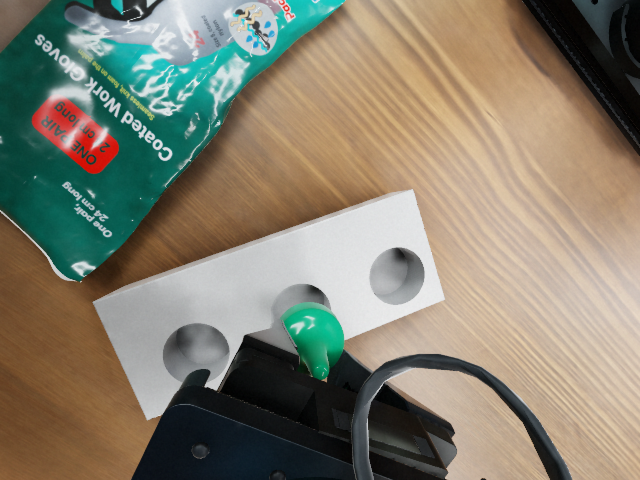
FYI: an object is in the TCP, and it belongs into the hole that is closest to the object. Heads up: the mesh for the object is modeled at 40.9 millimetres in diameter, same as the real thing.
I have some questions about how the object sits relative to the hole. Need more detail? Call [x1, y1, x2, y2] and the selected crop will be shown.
[230, 240, 380, 390]
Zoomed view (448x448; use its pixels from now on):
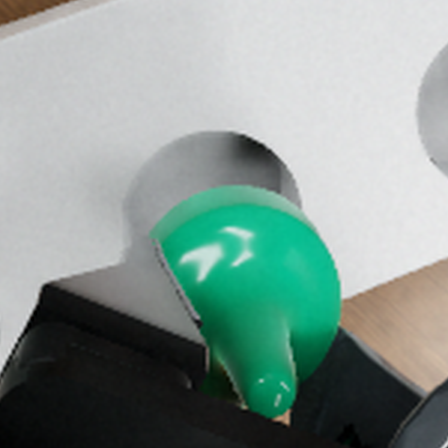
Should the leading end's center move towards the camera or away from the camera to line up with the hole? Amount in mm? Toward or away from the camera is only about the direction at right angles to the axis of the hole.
towards, 6.1 mm
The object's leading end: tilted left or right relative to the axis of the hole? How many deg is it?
left, 1°
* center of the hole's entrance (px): x=212, y=219
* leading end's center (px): x=232, y=283
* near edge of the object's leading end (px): x=204, y=190
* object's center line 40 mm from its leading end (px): x=262, y=374
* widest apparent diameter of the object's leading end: 202 px
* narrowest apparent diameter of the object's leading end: 189 px
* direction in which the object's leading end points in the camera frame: [-0.16, -0.06, 0.98]
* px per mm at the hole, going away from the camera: 4.2
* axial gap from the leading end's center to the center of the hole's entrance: 22.6 mm
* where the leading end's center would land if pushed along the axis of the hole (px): x=221, y=244
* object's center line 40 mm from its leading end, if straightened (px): x=261, y=380
